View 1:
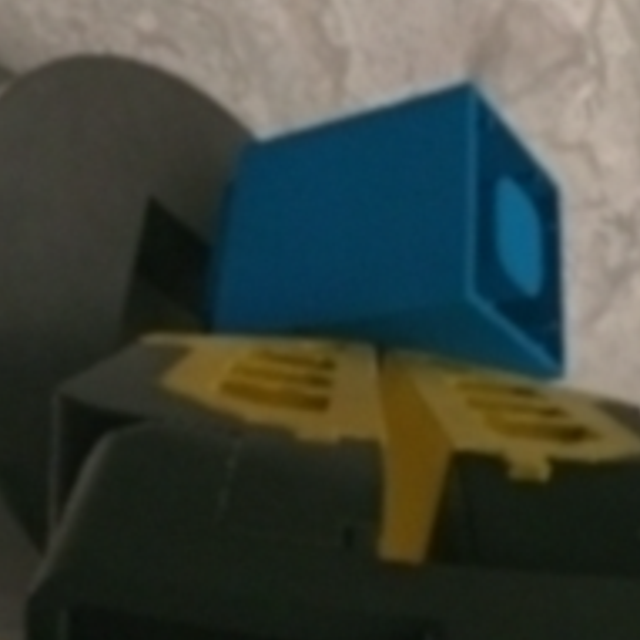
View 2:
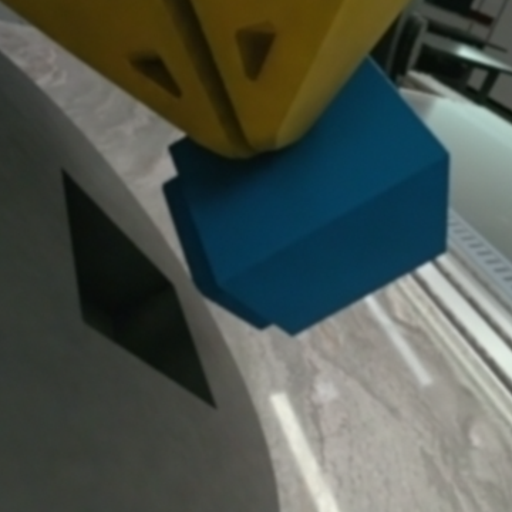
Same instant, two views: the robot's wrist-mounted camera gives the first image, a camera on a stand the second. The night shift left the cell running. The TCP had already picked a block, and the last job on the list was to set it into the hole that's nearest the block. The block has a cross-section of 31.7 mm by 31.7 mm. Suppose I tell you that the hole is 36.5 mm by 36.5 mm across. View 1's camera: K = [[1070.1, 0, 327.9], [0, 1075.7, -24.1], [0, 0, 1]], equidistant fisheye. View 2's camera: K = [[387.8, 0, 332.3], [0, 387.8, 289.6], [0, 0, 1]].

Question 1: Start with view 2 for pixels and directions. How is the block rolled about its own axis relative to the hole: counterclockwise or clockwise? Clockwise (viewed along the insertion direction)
Counterclockwise

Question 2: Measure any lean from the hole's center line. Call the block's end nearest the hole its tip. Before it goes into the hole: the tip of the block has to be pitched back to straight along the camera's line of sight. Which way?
Toward the lens

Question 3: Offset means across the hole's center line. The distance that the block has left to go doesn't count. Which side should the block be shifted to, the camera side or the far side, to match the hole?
The camera side, 5 mm.

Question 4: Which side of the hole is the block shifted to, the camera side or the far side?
The far side, 5 mm.
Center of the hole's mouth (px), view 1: (208, 343)
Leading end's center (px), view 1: (263, 287)
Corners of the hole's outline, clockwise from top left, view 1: (149, 194), (289, 308), (270, 489), (105, 384)
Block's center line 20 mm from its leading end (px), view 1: (375, 265)
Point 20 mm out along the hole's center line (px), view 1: (307, 305)
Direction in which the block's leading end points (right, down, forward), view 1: [-0.84, 0.30, 0.45]
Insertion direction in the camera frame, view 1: [-0.80, 0.46, 0.40]
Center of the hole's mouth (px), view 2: (144, 296)
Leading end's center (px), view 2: (215, 262)
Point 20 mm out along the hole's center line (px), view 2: (241, 244)
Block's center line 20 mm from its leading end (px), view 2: (302, 213)
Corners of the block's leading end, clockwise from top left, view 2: (156, 177), (227, 243), (264, 335), (194, 293)
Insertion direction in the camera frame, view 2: [-0.86, 0.49, -0.12]
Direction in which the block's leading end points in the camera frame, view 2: [-0.87, 0.48, 0.05]
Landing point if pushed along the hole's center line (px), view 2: (153, 295)
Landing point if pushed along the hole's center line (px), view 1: (198, 313)
